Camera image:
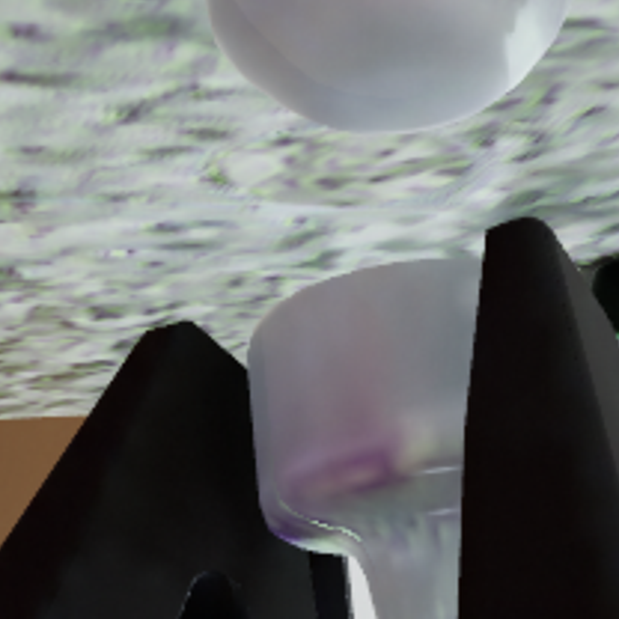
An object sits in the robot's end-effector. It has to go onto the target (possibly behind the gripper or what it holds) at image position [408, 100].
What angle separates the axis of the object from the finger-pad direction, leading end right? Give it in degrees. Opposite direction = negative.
0

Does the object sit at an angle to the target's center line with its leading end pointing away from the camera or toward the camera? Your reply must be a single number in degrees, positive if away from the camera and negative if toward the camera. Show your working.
If it were straight, the object would be seen about 76° from end-on
It's seen about 68° from end-on
Its rear end leans 76 - 68 = 8° toward the camera, so its leading end points away from the camera
Answer: 8

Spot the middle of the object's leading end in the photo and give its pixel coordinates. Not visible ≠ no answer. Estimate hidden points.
(408, 321)

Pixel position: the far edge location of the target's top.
(412, 142)

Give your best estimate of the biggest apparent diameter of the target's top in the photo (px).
222 px

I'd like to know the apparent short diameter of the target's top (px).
89 px

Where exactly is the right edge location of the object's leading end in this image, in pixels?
(566, 299)

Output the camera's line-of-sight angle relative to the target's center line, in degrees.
66°

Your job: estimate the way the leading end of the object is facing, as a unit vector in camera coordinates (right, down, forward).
[-0.15, -0.83, 0.54]

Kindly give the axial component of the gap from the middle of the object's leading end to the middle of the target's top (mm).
17.1 mm

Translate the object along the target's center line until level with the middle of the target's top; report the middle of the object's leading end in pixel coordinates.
(381, 104)

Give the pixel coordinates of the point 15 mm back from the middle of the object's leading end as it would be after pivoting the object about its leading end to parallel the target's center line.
(437, 544)
